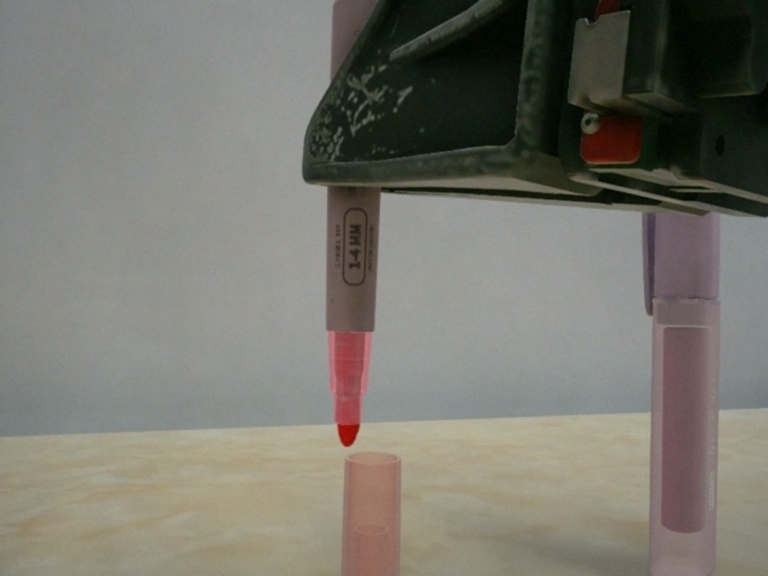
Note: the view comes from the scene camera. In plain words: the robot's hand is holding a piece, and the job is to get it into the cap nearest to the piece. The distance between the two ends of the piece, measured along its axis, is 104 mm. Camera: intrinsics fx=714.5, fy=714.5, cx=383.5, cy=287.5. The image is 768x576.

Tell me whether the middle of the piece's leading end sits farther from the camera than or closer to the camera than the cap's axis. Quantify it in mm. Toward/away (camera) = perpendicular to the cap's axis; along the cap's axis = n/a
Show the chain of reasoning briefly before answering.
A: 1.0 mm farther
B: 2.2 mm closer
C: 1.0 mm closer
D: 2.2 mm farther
Leading end at (347, 447), cap at (373, 457)
Gap along the axis ≈ 1.7 mm
Pushed straight in, it lands at (346, 454)
Its miss has a component of 2.2 px farther from the camera
Scale that way ≈ 0.99 px/mm
Offset = 2.2 / 0.99 = 2.2 mm
Answer: D
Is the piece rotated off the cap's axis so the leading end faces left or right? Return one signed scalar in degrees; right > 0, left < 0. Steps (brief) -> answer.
Leading end at (347, 447)
50 mm back along its center line: (353, 225)
If it were straight, that would be at (352, 225)
The difference has a component of 1.1 px right
At about 4.42 px/mm, that's 1.1 / 4.42 = 0.2 mm
Its top leans asin(0.2 / 50) = 0° that way
Answer: 0
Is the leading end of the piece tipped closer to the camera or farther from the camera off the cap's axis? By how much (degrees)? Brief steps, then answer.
If it were straight, the piece would be seen about 78° from end-on
It's seen about 78° from end-on
Its top leans 78 - 78 = 0°
Answer: 0°
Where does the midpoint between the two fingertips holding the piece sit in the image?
(344, 124)
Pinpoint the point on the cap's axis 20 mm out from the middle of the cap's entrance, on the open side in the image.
(375, 367)
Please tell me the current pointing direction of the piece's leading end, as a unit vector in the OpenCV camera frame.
[-0.03, 1.00, -0.01]
